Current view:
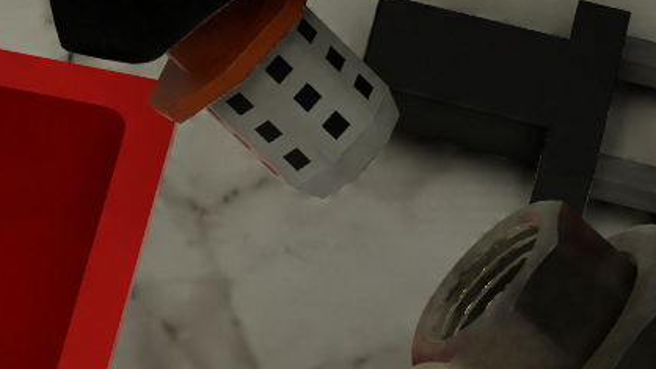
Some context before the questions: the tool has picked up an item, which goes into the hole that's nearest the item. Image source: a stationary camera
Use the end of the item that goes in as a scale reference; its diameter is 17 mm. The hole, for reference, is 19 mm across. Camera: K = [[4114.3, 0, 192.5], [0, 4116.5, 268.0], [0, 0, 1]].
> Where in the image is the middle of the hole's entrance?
(481, 278)

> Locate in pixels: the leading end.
(355, 155)

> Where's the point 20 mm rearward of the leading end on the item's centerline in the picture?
(243, 45)

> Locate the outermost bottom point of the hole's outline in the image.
(430, 336)

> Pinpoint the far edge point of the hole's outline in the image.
(464, 263)

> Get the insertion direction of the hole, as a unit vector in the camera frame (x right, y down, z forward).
[0.74, 0.63, 0.25]

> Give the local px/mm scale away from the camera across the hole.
2.4

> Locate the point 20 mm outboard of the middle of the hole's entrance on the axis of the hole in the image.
(364, 176)

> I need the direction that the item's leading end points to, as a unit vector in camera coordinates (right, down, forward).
[0.70, 0.66, 0.28]

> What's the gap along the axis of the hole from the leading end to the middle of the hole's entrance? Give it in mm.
22.3 mm

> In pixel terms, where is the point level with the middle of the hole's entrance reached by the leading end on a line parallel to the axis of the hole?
(485, 269)

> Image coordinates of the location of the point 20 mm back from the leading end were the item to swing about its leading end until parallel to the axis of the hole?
(236, 50)

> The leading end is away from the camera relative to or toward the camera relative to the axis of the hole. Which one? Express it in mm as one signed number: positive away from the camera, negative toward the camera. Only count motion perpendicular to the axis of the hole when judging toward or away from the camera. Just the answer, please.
1.2

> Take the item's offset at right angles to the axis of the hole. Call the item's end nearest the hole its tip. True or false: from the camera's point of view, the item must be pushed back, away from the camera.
False

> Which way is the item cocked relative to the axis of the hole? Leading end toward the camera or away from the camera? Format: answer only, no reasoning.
away

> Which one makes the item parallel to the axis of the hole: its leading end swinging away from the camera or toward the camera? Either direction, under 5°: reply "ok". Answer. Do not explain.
ok

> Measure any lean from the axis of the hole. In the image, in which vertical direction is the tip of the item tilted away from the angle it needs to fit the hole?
Down

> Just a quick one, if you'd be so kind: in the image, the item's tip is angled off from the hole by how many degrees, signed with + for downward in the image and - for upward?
+2.8°
